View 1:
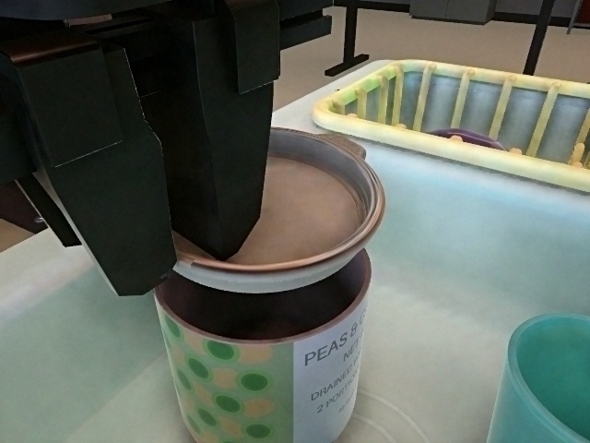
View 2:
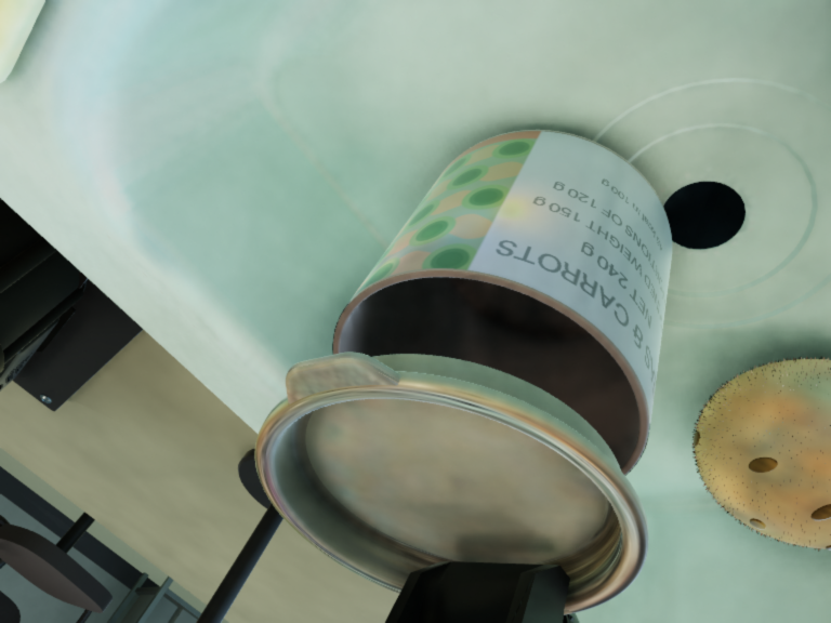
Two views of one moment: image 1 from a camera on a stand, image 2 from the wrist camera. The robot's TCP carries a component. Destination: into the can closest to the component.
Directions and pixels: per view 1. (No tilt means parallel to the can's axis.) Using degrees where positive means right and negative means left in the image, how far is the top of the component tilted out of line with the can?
2°
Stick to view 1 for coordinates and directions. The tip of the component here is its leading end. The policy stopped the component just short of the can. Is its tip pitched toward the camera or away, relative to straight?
Its tip is pitched away from the camera.
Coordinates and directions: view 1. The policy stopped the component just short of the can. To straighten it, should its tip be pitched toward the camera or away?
Its tip should be pitched toward the camera.
